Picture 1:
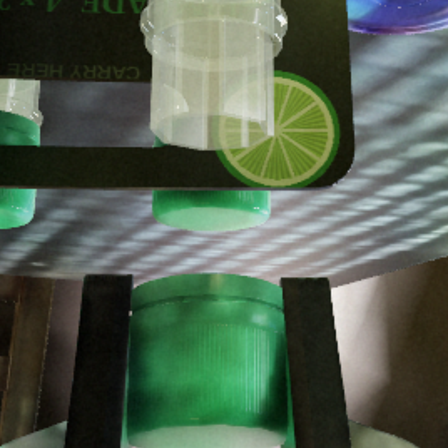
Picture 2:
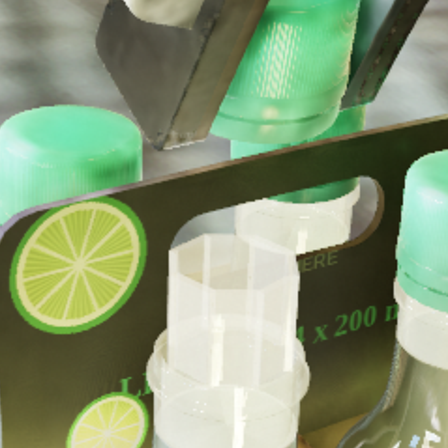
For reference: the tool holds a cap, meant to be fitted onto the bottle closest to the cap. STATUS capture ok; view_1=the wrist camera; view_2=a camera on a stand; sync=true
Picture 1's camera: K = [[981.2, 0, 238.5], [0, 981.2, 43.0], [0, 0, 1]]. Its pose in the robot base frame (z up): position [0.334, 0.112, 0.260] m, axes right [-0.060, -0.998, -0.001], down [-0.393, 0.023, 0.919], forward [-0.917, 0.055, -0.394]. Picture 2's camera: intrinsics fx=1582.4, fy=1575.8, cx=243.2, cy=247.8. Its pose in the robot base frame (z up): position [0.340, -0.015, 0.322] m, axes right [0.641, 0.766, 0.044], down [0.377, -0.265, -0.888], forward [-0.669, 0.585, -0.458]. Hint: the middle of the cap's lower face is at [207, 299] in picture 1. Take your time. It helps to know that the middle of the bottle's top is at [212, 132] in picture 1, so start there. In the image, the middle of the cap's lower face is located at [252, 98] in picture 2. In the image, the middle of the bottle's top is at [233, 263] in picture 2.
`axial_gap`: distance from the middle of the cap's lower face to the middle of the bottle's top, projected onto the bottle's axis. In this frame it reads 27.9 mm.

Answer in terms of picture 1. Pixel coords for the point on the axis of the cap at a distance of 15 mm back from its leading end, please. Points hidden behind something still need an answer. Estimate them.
[207, 400]

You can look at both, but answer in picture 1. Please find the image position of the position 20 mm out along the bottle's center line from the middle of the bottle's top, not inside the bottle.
[211, 251]

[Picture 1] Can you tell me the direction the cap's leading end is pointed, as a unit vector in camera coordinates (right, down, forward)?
[-0.01, -0.84, 0.54]

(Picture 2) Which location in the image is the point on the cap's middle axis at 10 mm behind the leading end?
[261, 37]

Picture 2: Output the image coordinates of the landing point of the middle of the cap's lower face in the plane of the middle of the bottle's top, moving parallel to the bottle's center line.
[243, 267]

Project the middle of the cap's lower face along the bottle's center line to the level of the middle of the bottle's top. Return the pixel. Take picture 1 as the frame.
[209, 128]

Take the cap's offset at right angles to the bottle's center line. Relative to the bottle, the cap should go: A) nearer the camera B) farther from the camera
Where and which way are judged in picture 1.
B

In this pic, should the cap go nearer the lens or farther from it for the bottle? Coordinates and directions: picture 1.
Farther

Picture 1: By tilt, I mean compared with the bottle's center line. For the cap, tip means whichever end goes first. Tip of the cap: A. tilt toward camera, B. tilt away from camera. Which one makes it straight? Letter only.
A

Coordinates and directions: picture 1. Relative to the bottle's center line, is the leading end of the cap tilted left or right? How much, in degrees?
1° left

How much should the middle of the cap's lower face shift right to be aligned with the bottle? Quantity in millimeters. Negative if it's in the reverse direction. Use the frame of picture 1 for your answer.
0.5

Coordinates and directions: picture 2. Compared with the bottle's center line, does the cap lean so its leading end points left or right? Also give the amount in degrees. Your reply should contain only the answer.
5° left

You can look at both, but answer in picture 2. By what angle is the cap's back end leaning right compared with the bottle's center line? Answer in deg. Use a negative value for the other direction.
5

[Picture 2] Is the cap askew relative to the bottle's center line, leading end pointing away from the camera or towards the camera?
away

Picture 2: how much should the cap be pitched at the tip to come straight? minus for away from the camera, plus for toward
+8°
